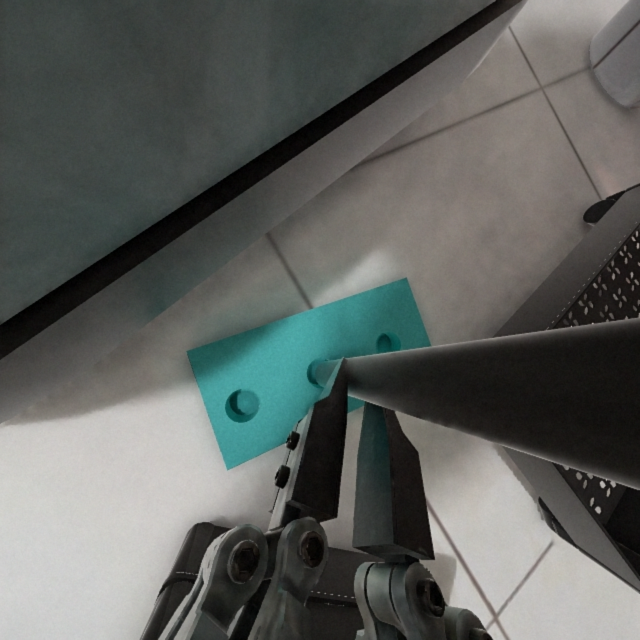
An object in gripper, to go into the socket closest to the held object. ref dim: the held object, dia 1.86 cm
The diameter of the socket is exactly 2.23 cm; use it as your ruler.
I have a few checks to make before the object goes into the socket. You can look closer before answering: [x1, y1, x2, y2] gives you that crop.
[270, 320, 370, 420]
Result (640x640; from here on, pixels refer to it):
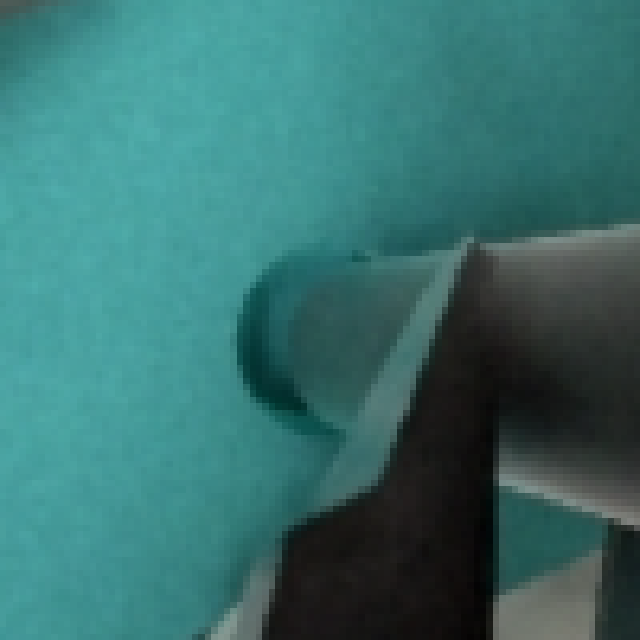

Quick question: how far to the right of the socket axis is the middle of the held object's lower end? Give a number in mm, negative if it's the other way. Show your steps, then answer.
Leading end at (368, 348), socket at (331, 338)
Gap along the axis ≈ 5.3 mm
Pushed straight in, it lands at (357, 341)
Its miss has a component of 26.1 px right
Scale that way ≈ 8.41 px/mm
Offset = 26.1 / 8.41 = 3.1 mm
Answer: 3.1

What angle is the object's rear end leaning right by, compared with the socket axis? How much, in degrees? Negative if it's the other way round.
1

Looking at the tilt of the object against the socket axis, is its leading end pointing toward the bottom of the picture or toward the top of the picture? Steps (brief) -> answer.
Leading end at (368, 348)
50 mm back along its center line: (538, 362)
If it were straight, that would be at (529, 449)
The difference has a component of 85.6 px toward the top of the picture
At about 13.24 px/mm, that's 85.6 / 13.24 = 6.5 mm
Its rear end leans asin(6.5 / 50) = 7° that way, so its leading end points toward the bottom of the picture
Answer: down

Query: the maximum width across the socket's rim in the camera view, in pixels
199

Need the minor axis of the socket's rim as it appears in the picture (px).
188

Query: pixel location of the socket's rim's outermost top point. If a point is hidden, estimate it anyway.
(331, 240)

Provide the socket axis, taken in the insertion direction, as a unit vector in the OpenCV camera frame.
[-0.21, 0.09, 0.97]

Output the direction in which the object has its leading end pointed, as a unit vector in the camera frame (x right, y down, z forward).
[-0.23, 0.22, 0.95]
